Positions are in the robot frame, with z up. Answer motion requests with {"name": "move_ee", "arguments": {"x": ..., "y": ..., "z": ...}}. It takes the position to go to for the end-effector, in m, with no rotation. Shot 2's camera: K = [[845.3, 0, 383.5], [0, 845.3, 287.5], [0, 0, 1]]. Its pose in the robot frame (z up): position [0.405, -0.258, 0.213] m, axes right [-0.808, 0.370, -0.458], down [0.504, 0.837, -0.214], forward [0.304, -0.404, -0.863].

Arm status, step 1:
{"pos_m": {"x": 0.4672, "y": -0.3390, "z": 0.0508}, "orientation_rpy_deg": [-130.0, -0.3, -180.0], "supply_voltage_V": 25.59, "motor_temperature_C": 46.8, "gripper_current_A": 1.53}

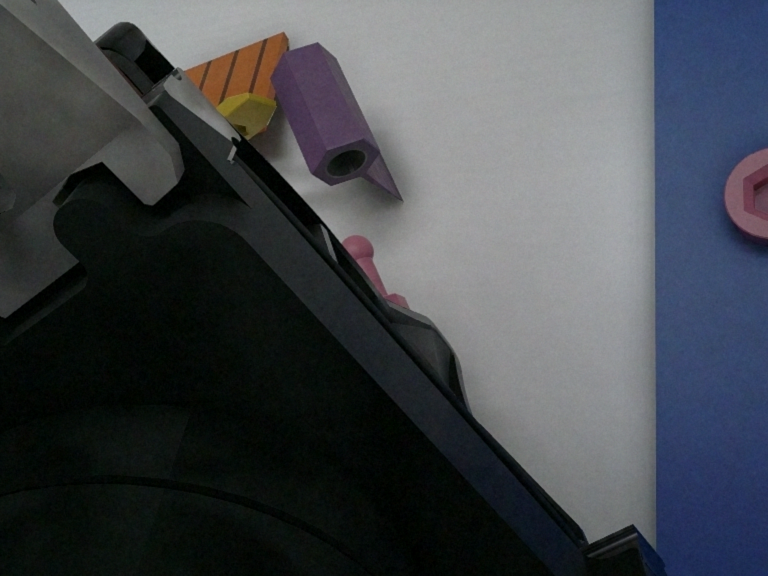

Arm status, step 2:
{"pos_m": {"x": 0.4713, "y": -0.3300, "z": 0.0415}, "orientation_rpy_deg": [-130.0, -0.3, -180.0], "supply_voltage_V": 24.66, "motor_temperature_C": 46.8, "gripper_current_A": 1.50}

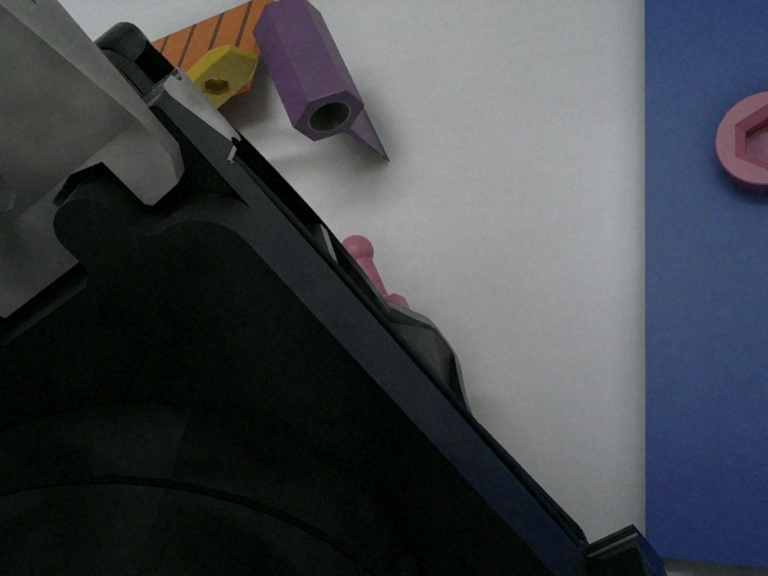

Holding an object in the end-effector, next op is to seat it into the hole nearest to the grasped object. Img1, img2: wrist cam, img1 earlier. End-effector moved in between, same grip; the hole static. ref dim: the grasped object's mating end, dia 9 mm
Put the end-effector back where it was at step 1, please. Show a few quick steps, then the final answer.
Now at {"x": 0.4713, "y": -0.3300, "z": 0.0415}
Move by {"x": -0.0041, "y": -0.0090, "z": 0.0093}
x: 0.4713 - 0.0041 = 0.4672
y: -0.3300 - 0.0090 = -0.3390
z: 0.0415 + 0.0093 = 0.0508
=> {"name": "move_ee", "arguments": {"x": 0.4672, "y": -0.3390, "z": 0.0508}}
